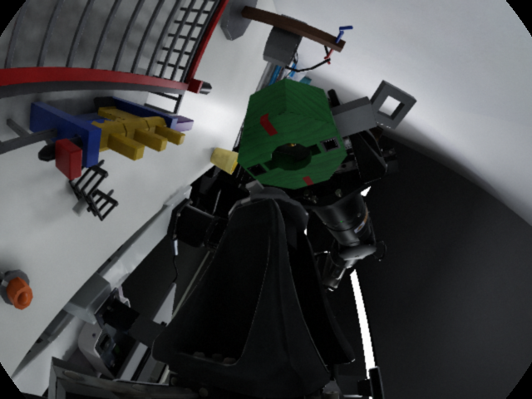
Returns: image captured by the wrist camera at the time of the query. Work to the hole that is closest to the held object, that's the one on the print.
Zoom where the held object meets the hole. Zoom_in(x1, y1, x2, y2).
zoom_in(180, 90, 340, 250)
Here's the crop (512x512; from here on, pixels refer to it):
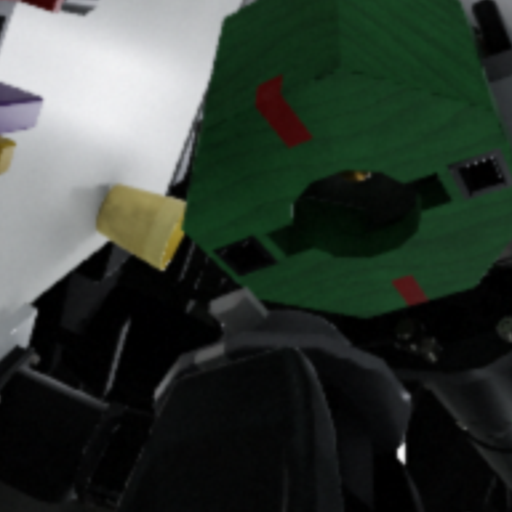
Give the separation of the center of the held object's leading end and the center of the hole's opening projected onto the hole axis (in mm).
30.2
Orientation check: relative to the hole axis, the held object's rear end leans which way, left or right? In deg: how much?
1° right
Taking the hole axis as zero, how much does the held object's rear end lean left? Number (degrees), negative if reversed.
-1
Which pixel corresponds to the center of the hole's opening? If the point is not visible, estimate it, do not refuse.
(357, 217)
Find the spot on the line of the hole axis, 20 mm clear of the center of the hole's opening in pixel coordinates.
(360, 298)
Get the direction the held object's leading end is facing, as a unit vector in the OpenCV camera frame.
[0.04, -0.77, 0.63]
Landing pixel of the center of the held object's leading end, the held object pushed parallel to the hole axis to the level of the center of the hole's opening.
(290, 221)
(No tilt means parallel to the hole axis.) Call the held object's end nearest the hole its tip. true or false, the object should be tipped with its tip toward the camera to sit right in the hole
true
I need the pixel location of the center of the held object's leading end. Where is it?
(284, 350)
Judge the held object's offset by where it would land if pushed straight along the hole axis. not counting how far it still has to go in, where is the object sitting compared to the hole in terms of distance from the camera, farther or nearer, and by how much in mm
farther, 1.4 mm
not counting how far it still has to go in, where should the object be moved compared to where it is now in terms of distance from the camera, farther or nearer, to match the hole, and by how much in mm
nearer, 1.4 mm
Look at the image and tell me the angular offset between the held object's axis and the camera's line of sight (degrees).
51
